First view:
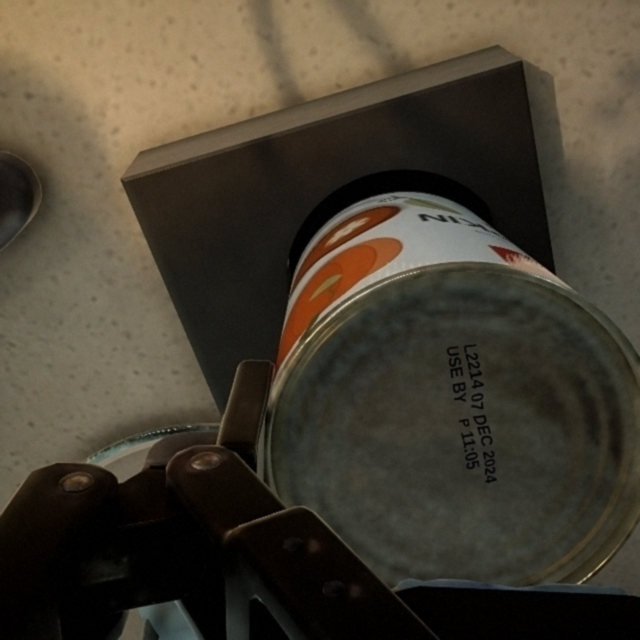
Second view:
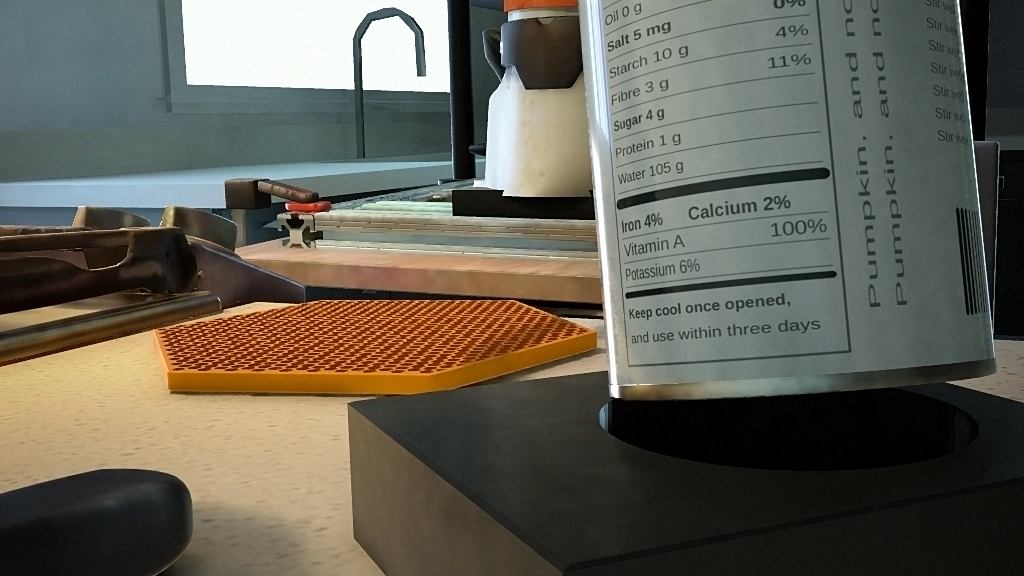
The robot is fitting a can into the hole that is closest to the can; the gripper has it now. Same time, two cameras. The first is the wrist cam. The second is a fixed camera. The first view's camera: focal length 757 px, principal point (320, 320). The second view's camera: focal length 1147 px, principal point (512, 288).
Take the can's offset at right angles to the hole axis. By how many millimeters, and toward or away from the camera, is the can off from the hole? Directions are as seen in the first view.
6 mm away from the camera.

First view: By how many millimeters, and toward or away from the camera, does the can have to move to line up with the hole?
6 mm toward the camera.

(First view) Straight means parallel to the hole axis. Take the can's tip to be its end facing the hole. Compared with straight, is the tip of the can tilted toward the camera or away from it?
The tip is tilted 12° away from the camera.

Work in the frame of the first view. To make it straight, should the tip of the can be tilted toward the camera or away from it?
The tip should be tilted 12° toward the camera.

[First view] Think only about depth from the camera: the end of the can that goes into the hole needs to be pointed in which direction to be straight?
Toward the camera
